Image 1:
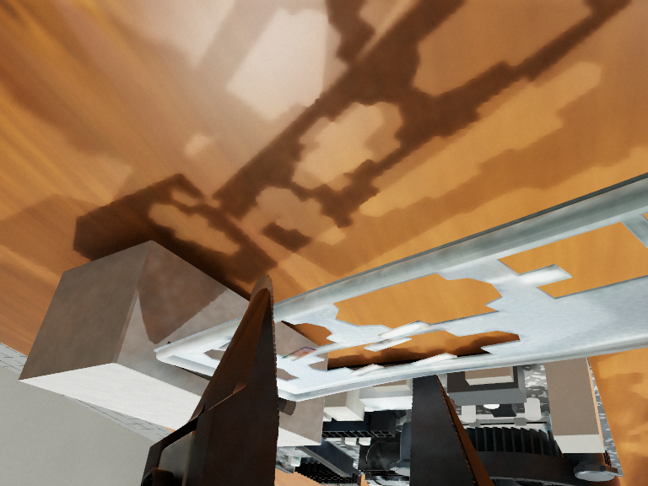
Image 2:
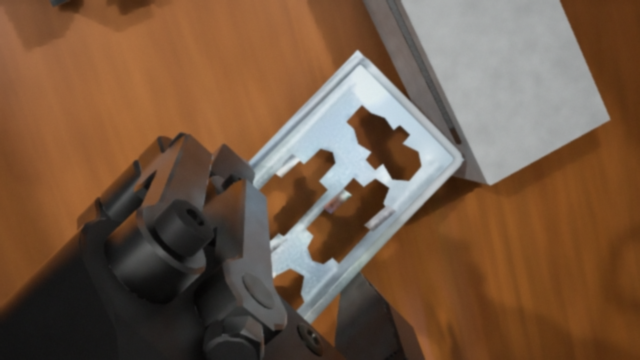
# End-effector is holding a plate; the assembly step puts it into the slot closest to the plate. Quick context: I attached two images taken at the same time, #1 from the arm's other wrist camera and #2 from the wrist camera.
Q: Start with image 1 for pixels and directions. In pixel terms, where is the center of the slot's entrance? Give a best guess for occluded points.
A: (239, 383)
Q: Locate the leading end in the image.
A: (230, 378)
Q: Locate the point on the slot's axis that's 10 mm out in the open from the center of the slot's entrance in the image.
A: (262, 380)
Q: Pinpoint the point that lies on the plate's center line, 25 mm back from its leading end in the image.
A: (276, 367)
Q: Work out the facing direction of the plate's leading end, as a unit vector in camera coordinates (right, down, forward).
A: [-0.63, 0.31, 0.71]
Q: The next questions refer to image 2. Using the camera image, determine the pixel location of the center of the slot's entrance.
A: (417, 56)
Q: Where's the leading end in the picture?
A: (415, 104)
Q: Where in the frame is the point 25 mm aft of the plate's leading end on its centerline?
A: (361, 159)
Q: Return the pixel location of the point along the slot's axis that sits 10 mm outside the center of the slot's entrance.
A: (390, 70)
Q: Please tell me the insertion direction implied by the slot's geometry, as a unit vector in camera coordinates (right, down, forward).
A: [0.88, -0.47, 0.07]
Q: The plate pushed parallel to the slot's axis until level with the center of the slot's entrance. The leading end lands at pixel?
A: (438, 91)
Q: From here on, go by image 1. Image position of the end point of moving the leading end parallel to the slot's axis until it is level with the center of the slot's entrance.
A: (209, 381)
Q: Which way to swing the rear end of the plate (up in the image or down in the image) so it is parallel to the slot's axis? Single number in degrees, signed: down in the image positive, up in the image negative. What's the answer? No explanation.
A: +2.7
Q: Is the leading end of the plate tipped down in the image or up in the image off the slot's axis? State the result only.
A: down
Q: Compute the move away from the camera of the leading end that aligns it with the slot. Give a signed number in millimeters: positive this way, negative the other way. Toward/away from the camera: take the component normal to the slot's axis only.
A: +13.3
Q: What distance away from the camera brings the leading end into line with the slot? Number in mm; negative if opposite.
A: +13.3
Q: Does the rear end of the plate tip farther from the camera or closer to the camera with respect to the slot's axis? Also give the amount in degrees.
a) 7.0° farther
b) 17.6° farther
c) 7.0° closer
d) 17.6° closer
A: d
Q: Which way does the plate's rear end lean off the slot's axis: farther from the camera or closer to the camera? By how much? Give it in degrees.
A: 17.6° closer
